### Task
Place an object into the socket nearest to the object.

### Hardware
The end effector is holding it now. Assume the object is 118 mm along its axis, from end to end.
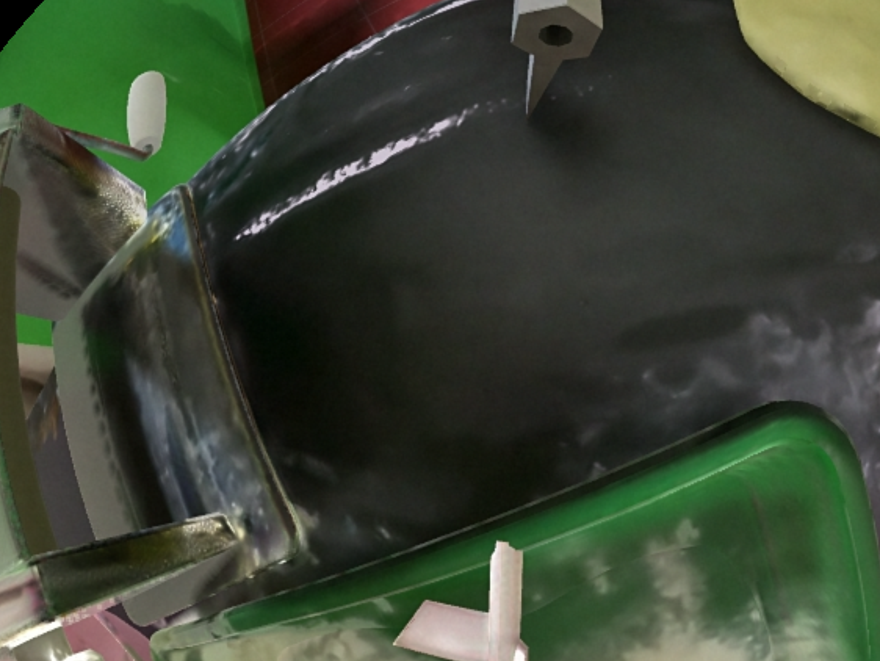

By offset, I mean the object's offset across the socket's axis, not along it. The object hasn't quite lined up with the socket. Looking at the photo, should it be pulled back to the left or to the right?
It should be pulled back to the right.

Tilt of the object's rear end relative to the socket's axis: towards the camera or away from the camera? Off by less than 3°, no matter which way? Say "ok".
ok

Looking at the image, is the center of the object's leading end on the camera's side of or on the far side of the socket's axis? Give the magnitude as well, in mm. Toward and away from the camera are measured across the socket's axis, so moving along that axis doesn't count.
0.0 mm

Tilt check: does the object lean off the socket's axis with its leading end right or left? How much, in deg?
0°

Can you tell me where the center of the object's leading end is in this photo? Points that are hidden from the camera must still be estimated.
(507, 537)

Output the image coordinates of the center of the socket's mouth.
(555, 35)

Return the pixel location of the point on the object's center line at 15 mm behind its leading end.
(503, 604)

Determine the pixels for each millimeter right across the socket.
4.2

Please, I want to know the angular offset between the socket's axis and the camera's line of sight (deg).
44

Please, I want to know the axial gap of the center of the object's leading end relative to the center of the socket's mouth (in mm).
118.0

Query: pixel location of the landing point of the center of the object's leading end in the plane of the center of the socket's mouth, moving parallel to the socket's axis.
(531, 34)

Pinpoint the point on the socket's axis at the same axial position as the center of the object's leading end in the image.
(536, 539)
